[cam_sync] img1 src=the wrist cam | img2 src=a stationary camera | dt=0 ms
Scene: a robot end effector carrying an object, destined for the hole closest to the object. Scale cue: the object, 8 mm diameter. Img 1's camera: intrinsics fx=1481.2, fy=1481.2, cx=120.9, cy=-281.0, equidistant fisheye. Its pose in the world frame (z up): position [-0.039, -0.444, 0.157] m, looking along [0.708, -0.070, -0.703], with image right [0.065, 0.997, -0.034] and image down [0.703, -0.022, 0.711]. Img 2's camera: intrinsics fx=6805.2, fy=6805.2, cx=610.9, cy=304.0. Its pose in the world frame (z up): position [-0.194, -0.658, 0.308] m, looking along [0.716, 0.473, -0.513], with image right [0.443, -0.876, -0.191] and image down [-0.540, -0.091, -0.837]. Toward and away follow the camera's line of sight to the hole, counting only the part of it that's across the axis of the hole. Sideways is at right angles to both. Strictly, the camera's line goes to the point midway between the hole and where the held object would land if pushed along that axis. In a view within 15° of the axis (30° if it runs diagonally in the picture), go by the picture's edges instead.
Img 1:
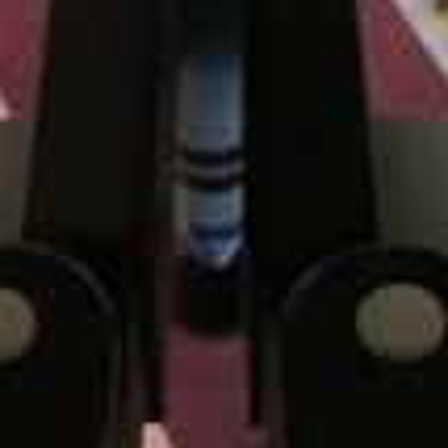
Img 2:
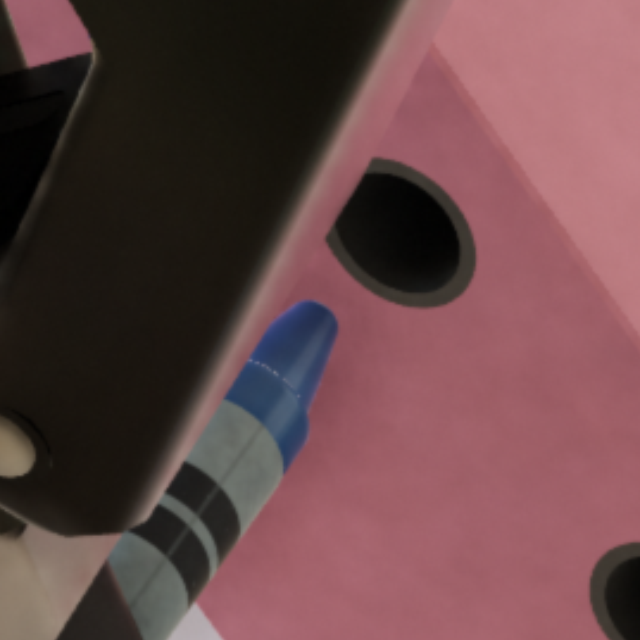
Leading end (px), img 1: (215, 257)
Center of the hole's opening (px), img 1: (214, 292)
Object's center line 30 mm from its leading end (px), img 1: (210, 80)
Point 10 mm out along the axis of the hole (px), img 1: (213, 253)
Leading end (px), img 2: (321, 312)
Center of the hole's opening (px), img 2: (396, 233)
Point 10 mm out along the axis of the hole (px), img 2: (320, 320)
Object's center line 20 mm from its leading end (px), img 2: (169, 520)
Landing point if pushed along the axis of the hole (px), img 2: (393, 230)
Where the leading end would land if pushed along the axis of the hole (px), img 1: (216, 294)
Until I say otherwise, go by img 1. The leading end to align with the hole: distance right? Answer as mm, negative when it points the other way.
0
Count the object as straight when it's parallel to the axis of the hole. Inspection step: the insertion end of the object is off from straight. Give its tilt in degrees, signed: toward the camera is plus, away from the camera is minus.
5°
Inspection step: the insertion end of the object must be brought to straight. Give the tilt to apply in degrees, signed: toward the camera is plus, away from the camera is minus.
-5°
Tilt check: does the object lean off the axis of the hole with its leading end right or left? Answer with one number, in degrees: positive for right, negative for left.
0
